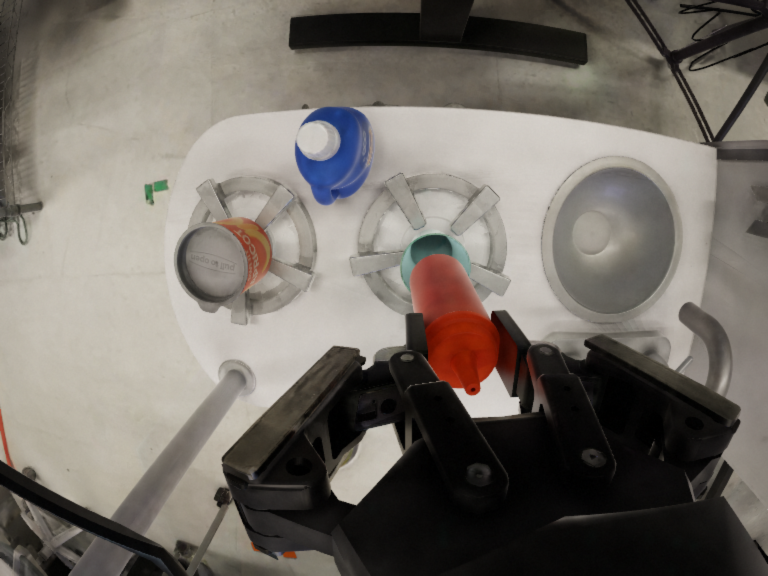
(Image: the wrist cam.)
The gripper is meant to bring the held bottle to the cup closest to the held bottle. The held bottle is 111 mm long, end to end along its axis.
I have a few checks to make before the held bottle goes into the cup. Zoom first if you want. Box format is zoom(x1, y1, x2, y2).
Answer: zoom(320, 160, 530, 370)
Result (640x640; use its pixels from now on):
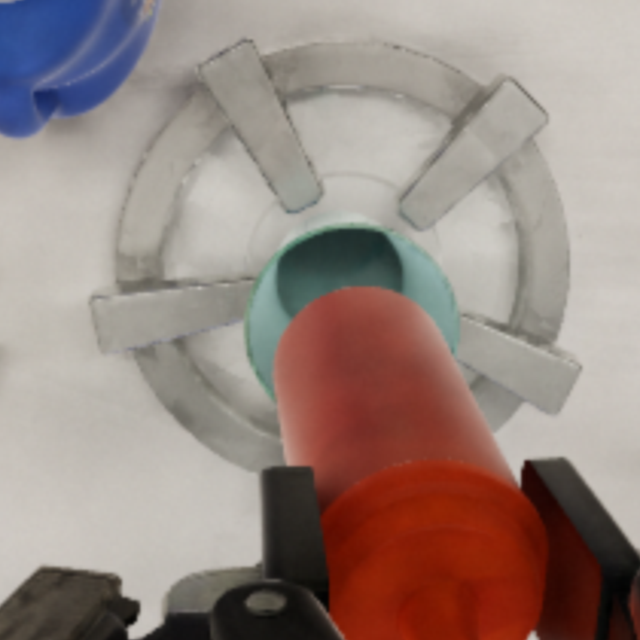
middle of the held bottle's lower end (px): (360,368)
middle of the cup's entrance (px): (352,330)
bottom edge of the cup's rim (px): (348,429)
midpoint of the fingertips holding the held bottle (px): (413,523)
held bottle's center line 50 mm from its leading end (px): (395,476)
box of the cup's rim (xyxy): [248, 228, 454, 428]
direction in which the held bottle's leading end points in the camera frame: [0.01, -0.36, 0.93]
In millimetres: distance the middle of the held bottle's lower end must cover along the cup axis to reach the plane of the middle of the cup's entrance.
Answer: Hard to tell when looking along the axis: roughly 20 to 49 mm. A side view would settle it.
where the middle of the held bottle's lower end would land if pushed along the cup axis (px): (350,330)
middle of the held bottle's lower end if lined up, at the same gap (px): (362,367)
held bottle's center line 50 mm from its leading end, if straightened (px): (380,446)
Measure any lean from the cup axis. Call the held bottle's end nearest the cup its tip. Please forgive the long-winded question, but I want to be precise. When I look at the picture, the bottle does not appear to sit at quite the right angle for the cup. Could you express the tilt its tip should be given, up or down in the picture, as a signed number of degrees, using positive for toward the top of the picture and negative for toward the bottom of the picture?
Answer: -5.7°
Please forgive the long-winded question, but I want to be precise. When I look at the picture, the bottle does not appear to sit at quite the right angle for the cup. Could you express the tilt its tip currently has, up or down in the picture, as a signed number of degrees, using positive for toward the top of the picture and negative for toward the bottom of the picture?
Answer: +5.7°
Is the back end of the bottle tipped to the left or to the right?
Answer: right
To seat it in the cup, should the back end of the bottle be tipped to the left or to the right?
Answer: left
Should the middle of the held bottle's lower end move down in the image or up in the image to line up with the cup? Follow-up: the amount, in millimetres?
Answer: up, 0.1 mm
